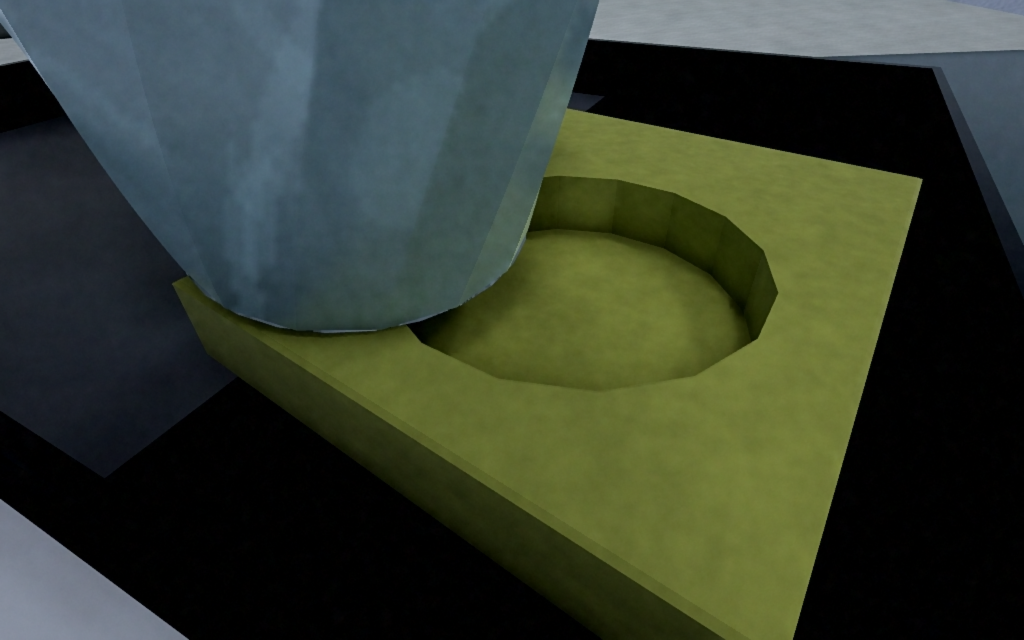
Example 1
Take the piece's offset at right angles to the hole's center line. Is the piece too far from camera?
Yes
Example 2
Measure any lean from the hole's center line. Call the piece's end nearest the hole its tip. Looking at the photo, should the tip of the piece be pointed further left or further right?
It should be pointed further right.
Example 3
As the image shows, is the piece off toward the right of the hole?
No
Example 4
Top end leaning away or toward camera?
toward
